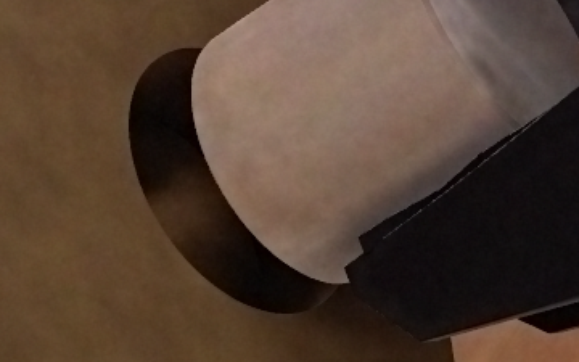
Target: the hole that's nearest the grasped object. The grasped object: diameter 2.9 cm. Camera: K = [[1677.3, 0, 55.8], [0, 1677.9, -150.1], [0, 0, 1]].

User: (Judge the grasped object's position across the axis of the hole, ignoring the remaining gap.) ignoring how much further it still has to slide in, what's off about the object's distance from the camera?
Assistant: it's too far
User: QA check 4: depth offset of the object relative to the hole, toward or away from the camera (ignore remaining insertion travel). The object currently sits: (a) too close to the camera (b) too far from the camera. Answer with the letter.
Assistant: b
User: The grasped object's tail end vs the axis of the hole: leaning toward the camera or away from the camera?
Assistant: Away
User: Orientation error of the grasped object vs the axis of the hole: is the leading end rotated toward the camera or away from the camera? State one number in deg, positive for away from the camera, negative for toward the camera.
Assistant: -7
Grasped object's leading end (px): (283, 157)
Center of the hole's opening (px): (243, 175)
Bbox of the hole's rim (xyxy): [128, 48, 350, 313]
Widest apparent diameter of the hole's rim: 294 px
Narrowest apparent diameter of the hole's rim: 181 px
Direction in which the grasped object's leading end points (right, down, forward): [-0.66, 0.54, 0.52]
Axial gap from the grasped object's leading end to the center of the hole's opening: 4 mm
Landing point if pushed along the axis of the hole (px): (257, 174)
